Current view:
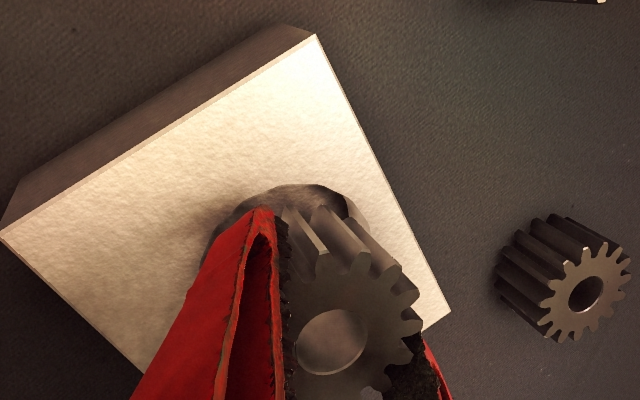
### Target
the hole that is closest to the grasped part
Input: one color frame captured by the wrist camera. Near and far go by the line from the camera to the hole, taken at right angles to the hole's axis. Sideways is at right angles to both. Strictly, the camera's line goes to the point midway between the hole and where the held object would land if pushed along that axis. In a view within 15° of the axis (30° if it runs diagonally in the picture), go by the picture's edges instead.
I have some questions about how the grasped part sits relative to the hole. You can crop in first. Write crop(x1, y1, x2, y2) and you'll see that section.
crop(100, 90, 400, 390)
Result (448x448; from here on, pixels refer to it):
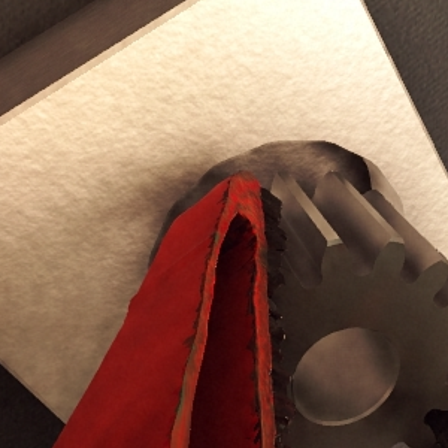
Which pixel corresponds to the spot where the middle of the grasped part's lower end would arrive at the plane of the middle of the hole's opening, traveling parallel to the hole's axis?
(290, 279)
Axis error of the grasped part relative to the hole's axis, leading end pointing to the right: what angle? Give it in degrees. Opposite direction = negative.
0
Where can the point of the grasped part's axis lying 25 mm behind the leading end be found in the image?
(345, 376)
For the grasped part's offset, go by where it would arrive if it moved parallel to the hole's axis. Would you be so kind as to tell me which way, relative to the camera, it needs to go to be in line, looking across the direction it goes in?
Toward the camera
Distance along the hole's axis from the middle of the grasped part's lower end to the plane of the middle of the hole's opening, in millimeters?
3 mm
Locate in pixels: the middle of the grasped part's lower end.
(294, 287)
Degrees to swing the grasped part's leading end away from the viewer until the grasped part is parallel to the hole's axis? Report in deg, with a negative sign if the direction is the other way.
-3
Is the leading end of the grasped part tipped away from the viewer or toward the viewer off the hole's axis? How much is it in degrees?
away, 3 deg
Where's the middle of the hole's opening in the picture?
(285, 265)
